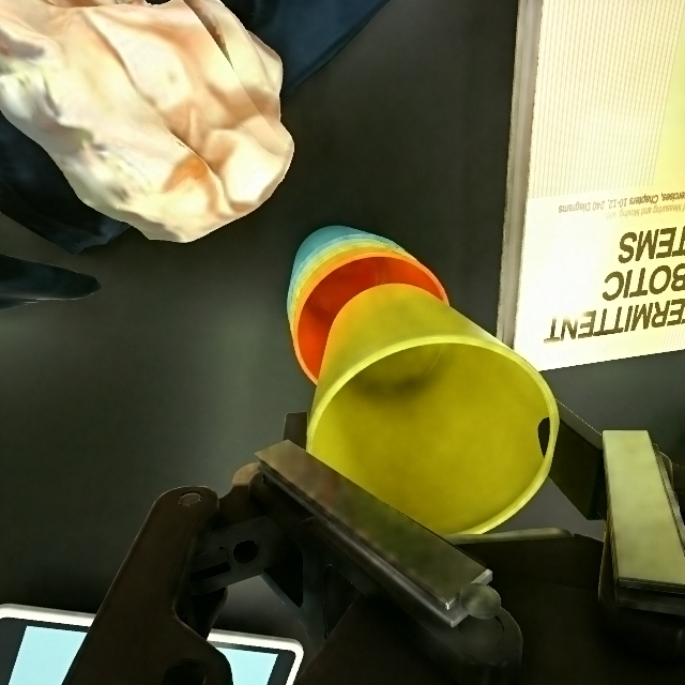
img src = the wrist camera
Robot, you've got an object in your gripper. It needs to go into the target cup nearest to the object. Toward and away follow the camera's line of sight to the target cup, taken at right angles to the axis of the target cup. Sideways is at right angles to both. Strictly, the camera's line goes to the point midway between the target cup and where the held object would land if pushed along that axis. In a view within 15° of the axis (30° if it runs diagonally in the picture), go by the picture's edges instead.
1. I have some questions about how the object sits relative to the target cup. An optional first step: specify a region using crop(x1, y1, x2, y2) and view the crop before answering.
crop(250, 160, 620, 530)
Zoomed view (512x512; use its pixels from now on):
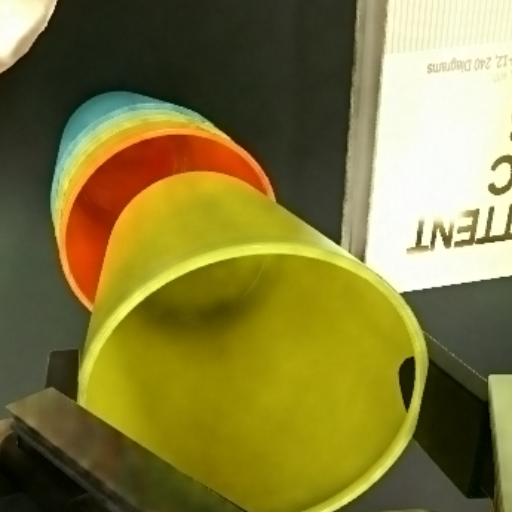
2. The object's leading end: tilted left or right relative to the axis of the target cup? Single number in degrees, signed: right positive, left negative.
5
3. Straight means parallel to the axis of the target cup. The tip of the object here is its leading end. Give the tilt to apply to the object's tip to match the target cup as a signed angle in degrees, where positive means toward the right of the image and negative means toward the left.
-5°
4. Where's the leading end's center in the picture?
(193, 249)
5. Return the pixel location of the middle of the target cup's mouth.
(171, 238)
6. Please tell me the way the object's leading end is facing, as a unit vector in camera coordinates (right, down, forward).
[-0.07, -0.41, 0.91]
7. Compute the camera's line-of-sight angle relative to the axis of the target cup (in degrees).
27
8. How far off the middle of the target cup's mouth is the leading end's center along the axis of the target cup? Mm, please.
13.5 mm
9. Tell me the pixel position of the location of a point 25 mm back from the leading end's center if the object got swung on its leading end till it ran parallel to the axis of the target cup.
(215, 283)
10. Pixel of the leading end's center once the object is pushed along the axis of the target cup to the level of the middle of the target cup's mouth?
(183, 234)
